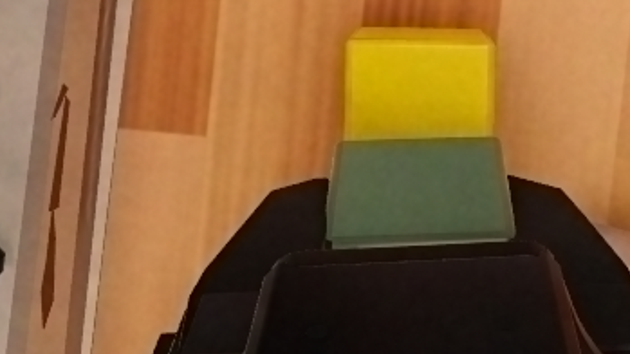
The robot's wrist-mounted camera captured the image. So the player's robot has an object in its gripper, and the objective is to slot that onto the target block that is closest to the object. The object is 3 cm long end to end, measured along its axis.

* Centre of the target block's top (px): [419, 113]
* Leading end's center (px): [420, 204]
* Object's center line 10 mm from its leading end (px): [420, 240]
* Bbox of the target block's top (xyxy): [341, 38, 496, 187]
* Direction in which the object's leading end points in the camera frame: [-0.07, -0.38, 0.92]
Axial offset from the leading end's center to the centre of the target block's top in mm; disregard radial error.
Unclear from nearly end-on: probably 15 to 36 mm. A look from the side would settle it.
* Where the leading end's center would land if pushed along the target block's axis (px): [420, 179]
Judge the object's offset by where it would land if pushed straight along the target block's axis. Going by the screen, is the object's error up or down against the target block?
The error is down on the screen.
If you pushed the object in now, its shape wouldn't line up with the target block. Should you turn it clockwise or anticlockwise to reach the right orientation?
Turn it clockwise.
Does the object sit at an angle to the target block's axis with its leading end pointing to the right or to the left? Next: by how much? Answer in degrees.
Left, 1°
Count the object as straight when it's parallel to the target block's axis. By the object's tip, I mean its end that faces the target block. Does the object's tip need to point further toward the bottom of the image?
Yes
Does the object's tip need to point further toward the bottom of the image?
Yes
